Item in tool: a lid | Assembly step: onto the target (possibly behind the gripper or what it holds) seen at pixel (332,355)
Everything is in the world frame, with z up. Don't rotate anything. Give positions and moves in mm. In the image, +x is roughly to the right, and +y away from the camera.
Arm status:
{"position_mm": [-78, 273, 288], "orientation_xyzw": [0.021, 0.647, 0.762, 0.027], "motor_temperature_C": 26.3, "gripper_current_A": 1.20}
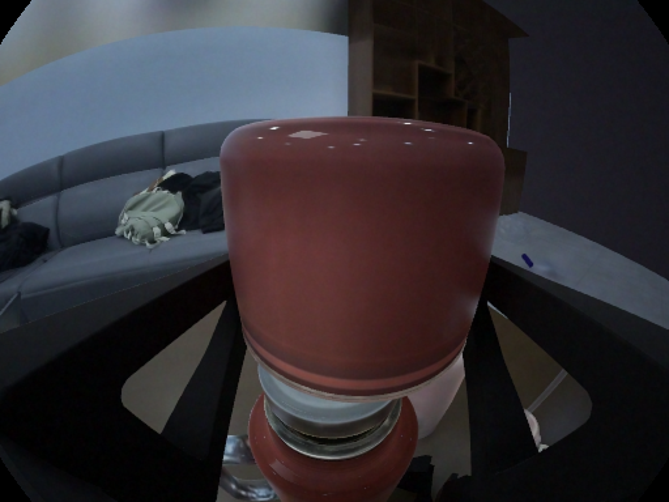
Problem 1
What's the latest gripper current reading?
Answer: 1.20 A

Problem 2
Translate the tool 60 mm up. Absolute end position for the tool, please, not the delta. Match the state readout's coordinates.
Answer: [-78, 273, 348]
